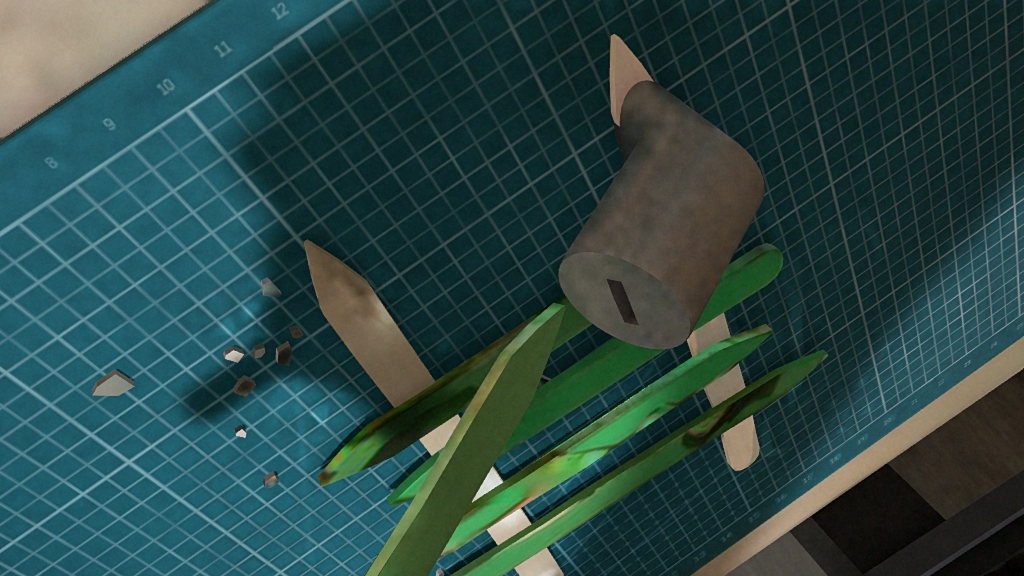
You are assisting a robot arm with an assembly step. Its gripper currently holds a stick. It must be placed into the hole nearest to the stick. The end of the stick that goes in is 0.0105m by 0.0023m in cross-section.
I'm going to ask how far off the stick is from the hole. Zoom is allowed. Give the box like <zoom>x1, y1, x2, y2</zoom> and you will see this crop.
<zoom>260, 146, 690, 576</zoom>
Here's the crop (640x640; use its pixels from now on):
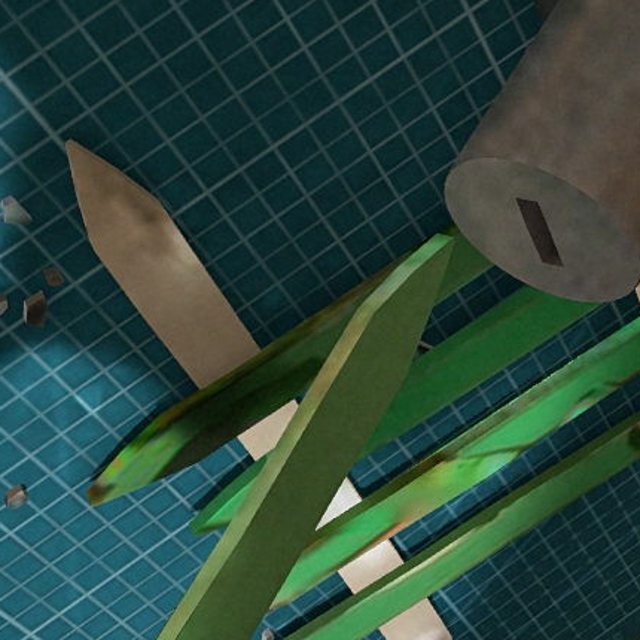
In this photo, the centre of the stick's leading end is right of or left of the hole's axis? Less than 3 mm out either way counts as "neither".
left
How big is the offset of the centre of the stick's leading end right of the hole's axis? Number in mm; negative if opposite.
-8.3
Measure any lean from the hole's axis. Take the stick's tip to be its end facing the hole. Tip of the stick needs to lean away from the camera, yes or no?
No
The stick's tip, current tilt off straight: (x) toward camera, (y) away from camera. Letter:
y
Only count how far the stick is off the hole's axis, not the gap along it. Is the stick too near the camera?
Yes
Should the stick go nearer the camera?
No
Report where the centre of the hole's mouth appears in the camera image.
(539, 233)
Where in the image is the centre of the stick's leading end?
(446, 237)
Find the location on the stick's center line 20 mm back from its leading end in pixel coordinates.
(354, 384)
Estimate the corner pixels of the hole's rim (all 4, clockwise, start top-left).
(514, 197), (538, 202), (564, 267), (541, 262)
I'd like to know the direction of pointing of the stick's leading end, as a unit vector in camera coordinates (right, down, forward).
[0.49, -0.73, 0.49]
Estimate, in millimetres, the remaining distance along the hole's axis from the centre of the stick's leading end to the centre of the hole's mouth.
7.5 mm
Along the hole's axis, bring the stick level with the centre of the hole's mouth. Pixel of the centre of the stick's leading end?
(478, 186)
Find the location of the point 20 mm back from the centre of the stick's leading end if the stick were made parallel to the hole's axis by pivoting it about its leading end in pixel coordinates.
(352, 386)
